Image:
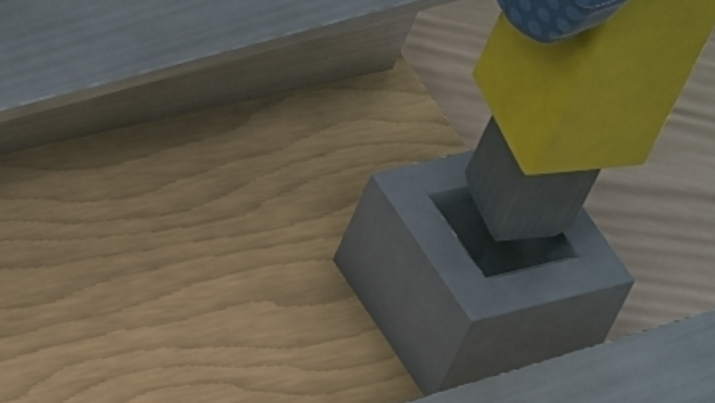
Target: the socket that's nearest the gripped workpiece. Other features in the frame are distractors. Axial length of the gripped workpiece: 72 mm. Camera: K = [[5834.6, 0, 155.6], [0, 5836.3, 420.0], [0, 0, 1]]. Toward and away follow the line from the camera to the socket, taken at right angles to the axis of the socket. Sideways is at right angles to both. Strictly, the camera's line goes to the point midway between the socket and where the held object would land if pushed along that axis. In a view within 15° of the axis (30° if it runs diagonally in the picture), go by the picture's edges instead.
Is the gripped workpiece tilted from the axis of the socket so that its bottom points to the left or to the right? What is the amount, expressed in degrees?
0°
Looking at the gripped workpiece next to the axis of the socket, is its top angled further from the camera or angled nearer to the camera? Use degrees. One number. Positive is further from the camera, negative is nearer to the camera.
0
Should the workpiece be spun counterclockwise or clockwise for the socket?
Counterclockwise
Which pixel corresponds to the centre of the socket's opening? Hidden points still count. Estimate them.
[503, 226]
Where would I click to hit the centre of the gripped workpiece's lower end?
[511, 213]
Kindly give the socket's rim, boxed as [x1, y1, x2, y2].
[431, 176, 575, 277]
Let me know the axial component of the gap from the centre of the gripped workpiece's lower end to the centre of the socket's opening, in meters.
0.003 m
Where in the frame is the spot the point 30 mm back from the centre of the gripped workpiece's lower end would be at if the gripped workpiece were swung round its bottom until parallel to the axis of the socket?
[583, 63]
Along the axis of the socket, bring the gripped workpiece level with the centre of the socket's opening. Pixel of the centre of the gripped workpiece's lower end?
[505, 226]
